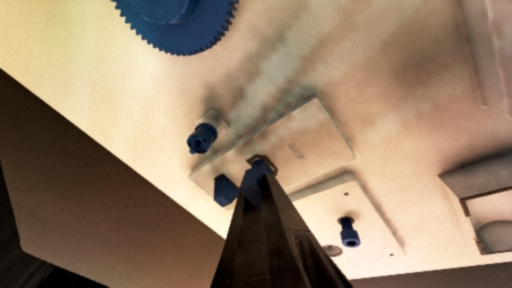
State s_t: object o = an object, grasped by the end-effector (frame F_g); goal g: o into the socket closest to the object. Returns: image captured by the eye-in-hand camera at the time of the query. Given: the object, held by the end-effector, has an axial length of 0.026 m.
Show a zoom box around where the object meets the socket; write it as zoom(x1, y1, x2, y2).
zoom(220, 110, 320, 210)
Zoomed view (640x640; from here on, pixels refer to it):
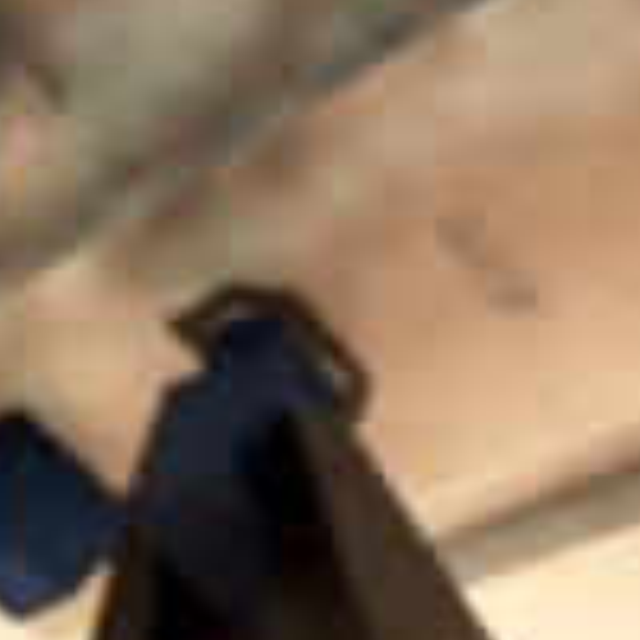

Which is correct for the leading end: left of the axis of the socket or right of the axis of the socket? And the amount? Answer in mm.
Right, 0.8 mm

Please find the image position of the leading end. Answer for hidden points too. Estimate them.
[286, 370]

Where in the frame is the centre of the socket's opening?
[280, 365]

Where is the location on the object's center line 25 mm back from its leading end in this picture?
[240, 553]

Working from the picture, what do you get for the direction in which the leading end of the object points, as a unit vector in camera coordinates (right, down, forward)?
[0.21, -0.56, 0.80]

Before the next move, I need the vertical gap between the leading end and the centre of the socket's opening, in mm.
3.3 mm

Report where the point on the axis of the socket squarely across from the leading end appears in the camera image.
[276, 385]

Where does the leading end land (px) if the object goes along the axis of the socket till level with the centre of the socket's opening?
[290, 350]
